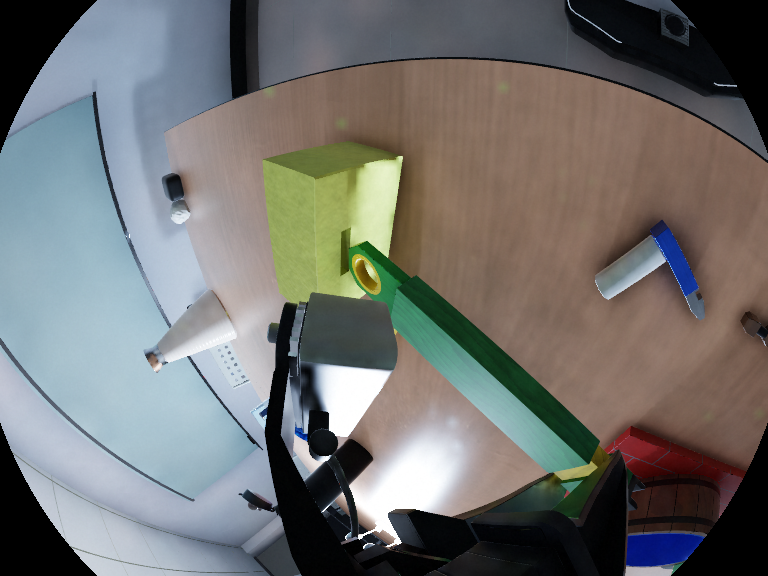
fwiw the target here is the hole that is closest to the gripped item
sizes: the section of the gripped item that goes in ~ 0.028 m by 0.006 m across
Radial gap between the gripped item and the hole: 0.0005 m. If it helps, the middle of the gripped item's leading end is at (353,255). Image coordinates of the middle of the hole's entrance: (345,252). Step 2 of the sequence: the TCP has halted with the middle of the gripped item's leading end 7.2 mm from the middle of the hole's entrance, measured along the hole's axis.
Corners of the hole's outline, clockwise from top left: (341,231), (351,227), (348,271), (340,276)
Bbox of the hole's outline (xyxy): [340, 227, 351, 276]
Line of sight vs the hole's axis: 55.2°
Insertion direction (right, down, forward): [-0.78, -0.48, 0.41]
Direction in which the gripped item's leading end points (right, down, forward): [-0.67, -0.62, 0.42]
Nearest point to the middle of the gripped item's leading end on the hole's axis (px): (355,258)
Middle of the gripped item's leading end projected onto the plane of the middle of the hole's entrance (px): (343,250)
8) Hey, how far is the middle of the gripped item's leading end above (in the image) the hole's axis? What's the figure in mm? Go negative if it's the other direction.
0.6
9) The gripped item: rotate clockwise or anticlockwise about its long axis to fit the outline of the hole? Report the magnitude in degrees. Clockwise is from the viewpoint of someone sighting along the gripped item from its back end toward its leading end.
Clockwise, 7.7°
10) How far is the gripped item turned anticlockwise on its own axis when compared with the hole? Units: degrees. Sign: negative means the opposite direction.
7.7
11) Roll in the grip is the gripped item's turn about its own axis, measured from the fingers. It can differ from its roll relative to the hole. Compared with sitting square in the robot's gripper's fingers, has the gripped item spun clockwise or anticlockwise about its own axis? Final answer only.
Anticlockwise
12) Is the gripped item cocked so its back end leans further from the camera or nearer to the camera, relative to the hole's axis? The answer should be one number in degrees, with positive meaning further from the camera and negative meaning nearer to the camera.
-1.3
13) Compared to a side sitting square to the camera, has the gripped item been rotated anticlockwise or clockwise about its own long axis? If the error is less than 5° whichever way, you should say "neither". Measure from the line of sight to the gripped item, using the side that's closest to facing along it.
Clockwise
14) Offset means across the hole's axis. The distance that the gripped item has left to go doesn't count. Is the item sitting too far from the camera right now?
No
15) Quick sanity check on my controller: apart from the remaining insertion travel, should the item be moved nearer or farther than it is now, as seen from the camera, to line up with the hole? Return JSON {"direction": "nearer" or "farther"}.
{"direction": "farther"}
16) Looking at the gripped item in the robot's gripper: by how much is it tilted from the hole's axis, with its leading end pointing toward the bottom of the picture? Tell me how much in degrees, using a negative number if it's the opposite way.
-10.0
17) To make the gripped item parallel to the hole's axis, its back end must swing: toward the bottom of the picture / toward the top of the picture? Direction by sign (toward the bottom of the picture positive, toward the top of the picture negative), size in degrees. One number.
-10.0
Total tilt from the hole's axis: 10.1°
